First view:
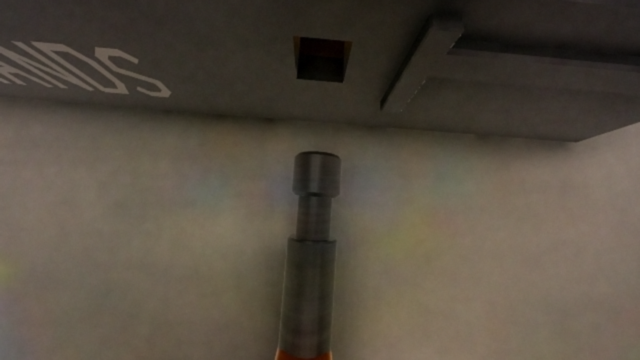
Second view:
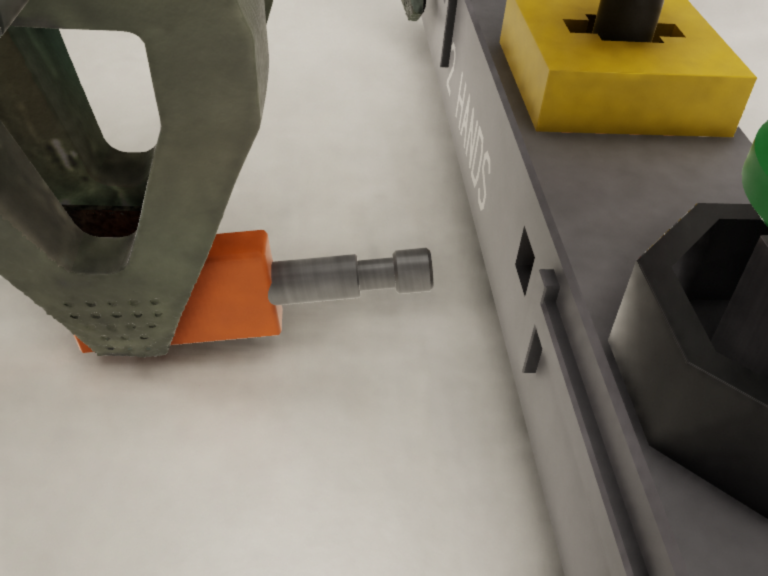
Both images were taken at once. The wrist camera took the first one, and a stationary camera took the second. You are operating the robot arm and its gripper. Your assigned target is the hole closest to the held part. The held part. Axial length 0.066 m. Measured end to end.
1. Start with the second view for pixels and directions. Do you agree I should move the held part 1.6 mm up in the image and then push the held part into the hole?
Not yet. Tilt the held part's rear end 6° up in the image and 5° toward the camera, pivoting on its leading end. Then make that move, and push it straight in.
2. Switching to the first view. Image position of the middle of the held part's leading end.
(318, 156)
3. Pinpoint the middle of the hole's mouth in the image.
(321, 62)
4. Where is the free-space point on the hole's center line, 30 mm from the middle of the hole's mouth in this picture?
(309, 236)
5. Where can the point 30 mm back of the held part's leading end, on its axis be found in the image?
(304, 349)
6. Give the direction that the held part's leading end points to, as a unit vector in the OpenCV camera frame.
[0.07, -0.99, 0.10]
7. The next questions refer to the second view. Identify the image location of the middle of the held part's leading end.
(431, 269)
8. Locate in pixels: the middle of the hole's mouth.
(524, 261)
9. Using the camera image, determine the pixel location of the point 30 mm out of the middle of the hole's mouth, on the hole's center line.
(360, 260)
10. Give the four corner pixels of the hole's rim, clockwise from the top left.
(524, 224), (535, 257), (525, 297), (515, 264)
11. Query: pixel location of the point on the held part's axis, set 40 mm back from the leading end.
(211, 289)
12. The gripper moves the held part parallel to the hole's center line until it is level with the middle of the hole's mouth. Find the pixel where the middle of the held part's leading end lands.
(524, 269)
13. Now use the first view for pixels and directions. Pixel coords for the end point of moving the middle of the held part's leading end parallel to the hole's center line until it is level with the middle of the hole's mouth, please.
(324, 68)
